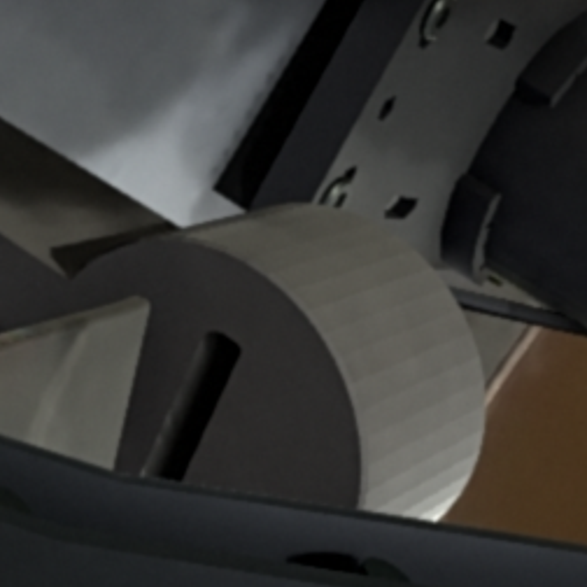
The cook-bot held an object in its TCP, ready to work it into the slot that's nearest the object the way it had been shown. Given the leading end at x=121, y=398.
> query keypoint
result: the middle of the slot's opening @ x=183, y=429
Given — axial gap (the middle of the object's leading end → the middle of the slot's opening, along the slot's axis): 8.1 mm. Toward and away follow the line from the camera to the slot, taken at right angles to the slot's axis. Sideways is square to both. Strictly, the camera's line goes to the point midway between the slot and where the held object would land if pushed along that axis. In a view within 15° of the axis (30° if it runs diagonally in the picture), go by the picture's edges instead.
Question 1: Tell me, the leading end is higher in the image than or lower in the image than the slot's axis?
Higher

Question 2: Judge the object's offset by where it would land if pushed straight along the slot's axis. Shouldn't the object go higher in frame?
No

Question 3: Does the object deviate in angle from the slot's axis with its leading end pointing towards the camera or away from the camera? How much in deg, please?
Away, 4°

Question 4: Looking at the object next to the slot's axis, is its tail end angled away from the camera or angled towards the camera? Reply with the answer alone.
Towards

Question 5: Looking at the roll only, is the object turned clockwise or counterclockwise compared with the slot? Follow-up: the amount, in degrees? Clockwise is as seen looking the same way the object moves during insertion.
Counterclockwise, 13°

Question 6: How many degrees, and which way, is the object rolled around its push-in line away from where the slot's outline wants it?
13° counterclockwise.

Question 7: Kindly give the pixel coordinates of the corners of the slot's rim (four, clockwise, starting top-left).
x=209, y=322, x=244, y=347, x=157, y=533, x=125, y=506

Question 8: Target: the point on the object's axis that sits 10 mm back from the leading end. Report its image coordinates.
x=65, y=420

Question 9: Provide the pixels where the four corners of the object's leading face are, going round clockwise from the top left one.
x=132, y=293, x=152, y=301, x=110, y=500, x=92, y=491

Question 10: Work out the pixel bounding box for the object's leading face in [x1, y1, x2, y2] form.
[92, 293, 152, 500]

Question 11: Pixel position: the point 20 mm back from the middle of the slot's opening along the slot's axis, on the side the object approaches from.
x=63, y=479

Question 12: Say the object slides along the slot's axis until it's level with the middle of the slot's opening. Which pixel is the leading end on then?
x=168, y=380

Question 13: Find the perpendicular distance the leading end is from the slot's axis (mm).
4.9 mm
